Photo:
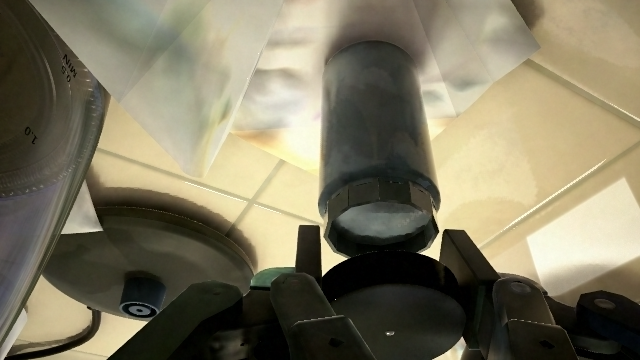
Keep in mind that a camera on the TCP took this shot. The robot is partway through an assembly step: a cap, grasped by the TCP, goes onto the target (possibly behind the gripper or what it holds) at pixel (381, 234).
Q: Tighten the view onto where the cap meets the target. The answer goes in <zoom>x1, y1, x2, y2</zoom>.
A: <zoom>260, 130, 490, 360</zoom>
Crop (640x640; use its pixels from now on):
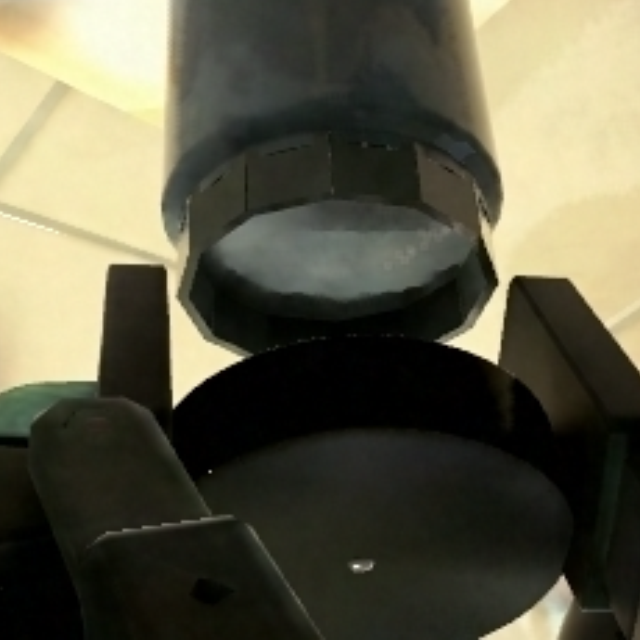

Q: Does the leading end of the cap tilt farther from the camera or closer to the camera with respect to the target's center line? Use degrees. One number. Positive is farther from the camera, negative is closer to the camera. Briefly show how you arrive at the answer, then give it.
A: If it were straight, the cap would be seen about 63° from end-on
It's seen about 55° from end-on
Its back end leans 63 - 55 = 8° closer to the camera, so its leading end points farther from the camera
Final answer: 8

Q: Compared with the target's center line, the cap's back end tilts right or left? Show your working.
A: Leading end at [349, 463]
10 mm back along its center line: [359, 543]
If it were straight, that would be at [356, 549]
The difference has a component of 3.4 px right
At about 9.56 px/mm, that's 3.4 / 9.56 = 0.4 mm
Its back end leans asin(0.4 / 10) = 2° that way, so its leading end points left
Final answer: right

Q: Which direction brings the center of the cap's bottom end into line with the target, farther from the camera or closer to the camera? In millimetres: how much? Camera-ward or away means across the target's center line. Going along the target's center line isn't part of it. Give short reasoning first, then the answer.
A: Leading end at [349, 463], target at [336, 290]
Gap along the axis ≈ 21.8 mm
Pushed straight on, it lands at [337, 299]
Its miss has a component of 9.0 px farther from the camera
Scale that way ≈ 4.68 px/mm
Offset = 9.0 / 4.68 = 1.9 mm
Final answer: 1.9 mm closer

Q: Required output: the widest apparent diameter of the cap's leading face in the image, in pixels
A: 403

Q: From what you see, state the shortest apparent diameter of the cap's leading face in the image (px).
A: 237

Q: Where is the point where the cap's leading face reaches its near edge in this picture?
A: [339, 332]

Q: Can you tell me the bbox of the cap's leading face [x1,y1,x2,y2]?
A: [150, 332, 552, 572]

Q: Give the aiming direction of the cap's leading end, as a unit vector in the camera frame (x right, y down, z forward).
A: [0.00, -0.66, 0.75]

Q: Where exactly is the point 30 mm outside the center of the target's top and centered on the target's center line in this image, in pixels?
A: [353, 526]
